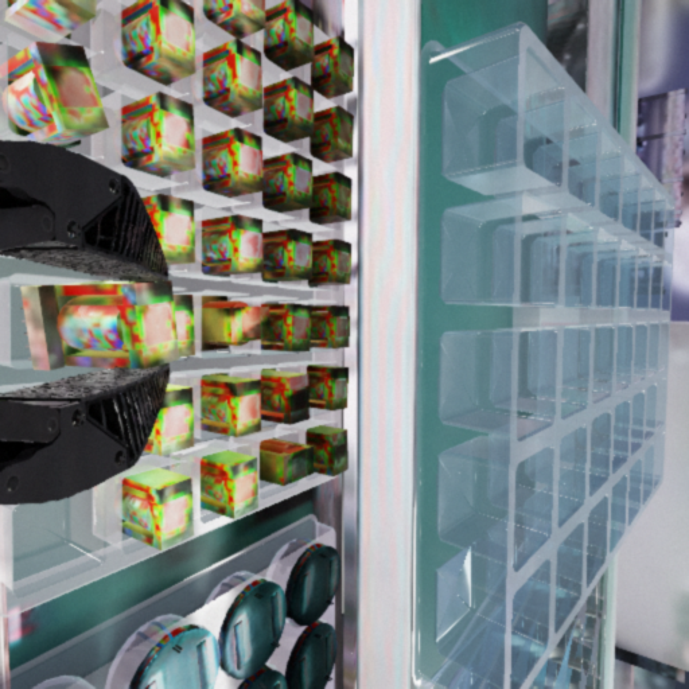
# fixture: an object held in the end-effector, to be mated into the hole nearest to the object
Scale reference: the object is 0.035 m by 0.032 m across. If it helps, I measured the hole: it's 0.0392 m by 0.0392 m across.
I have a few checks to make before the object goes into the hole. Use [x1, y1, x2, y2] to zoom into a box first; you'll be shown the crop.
[0, 190, 280, 470]
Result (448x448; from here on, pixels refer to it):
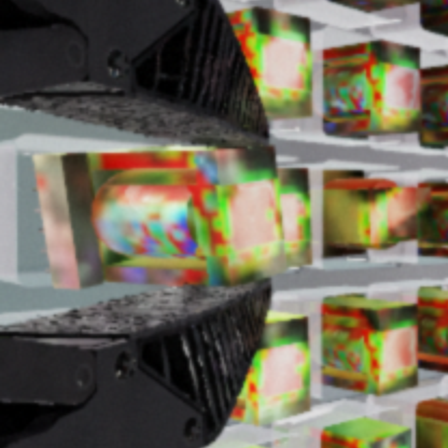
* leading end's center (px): (93,211)
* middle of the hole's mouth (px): (98,212)
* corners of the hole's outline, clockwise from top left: (15,132), (169,146), (169,280), (16,289)
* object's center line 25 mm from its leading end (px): (166,213)
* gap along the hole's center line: 12.8 mm
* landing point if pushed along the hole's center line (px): (70,211)
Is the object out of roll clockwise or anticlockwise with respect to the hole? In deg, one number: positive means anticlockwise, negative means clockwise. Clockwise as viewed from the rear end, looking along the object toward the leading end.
9
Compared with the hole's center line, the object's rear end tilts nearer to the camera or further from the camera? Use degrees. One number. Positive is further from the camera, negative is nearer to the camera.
15
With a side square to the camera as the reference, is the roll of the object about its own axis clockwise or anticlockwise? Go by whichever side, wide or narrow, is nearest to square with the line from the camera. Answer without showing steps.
anticlockwise
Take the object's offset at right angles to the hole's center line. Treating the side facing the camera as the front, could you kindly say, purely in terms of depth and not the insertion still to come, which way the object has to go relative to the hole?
Toward the back
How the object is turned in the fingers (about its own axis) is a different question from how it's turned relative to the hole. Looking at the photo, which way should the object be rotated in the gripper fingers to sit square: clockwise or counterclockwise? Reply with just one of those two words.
clockwise
